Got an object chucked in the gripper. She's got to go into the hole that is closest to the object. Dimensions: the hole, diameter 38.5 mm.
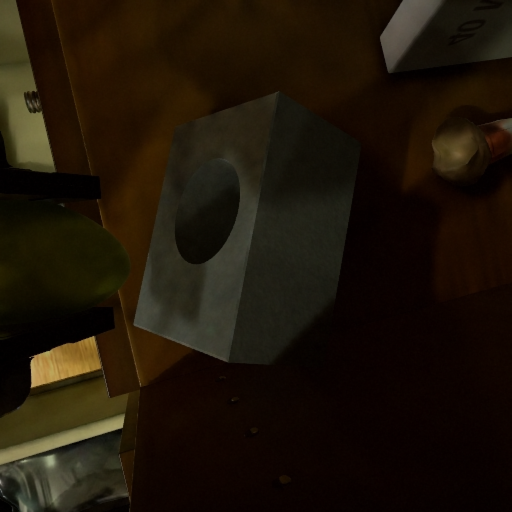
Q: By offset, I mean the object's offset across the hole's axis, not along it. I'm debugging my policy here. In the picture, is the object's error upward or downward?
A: Downward
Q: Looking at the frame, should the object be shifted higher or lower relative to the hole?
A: Higher
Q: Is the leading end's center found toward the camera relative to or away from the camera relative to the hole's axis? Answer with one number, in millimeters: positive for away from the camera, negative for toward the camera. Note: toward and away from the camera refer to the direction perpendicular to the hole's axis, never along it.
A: 7
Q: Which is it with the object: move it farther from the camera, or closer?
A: Move it closer to the camera, 7 mm.
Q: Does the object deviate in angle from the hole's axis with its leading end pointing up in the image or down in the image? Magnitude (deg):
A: up, 8°
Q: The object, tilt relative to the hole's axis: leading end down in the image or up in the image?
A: up
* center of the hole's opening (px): [204, 210]
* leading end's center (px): [128, 267]
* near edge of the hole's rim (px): [237, 215]
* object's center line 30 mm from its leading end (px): [31, 262]
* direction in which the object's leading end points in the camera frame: [0.76, 0.07, 0.65]
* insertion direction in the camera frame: [0.74, 0.20, 0.65]
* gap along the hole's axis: 19 mm
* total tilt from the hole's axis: 8°
